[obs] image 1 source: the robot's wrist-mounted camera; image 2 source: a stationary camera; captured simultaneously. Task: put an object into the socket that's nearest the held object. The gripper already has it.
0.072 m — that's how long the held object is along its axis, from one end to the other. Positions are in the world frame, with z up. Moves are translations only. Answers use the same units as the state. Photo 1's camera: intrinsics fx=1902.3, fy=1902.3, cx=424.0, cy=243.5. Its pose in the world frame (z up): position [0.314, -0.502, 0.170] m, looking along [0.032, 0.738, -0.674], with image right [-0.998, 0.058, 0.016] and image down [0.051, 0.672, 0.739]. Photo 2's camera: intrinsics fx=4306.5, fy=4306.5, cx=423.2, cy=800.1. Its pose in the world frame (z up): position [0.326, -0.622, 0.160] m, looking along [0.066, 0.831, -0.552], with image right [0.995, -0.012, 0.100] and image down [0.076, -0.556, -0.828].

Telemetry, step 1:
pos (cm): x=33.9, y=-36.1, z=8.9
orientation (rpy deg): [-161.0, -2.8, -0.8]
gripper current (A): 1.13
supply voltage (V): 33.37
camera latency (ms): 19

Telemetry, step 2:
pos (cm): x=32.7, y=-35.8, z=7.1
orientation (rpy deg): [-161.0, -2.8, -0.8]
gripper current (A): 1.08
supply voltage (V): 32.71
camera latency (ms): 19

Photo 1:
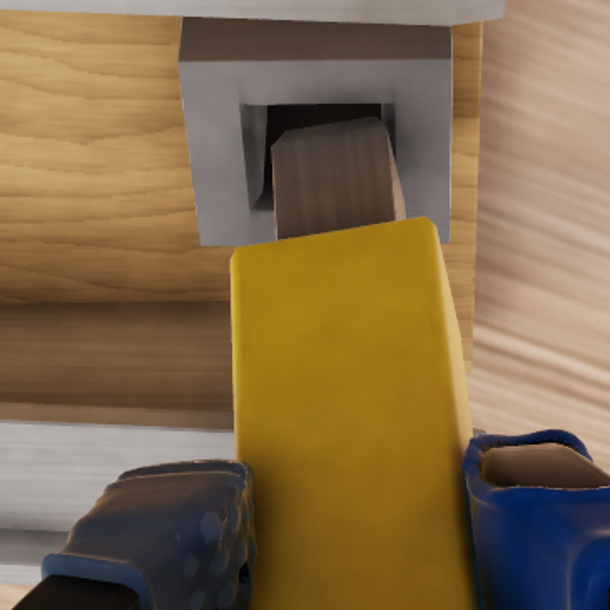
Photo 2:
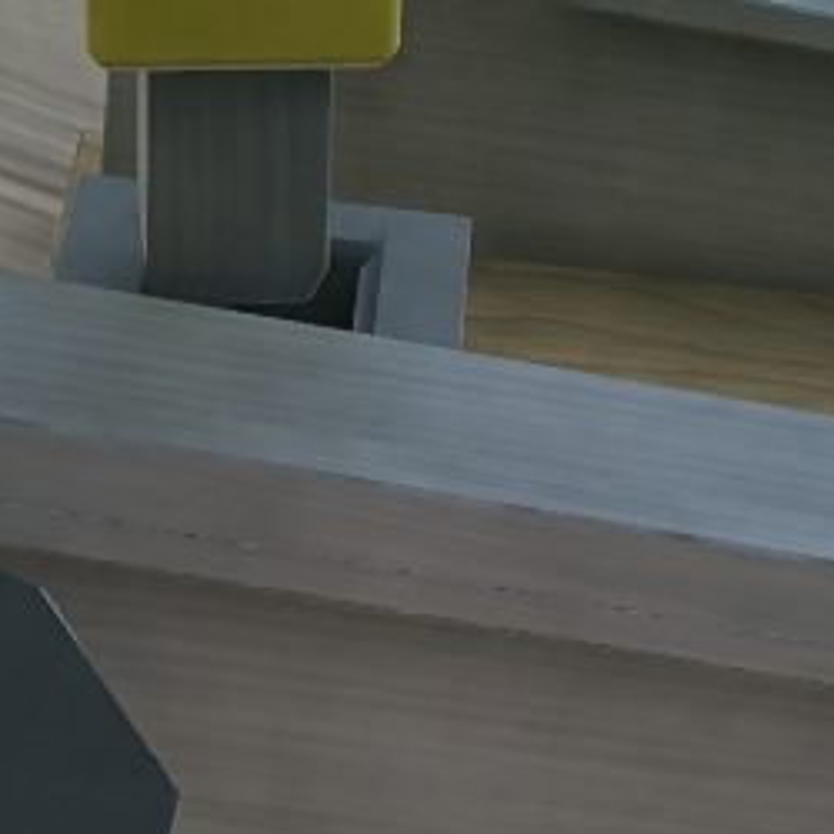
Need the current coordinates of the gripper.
x=32.7, y=-35.8, z=7.1
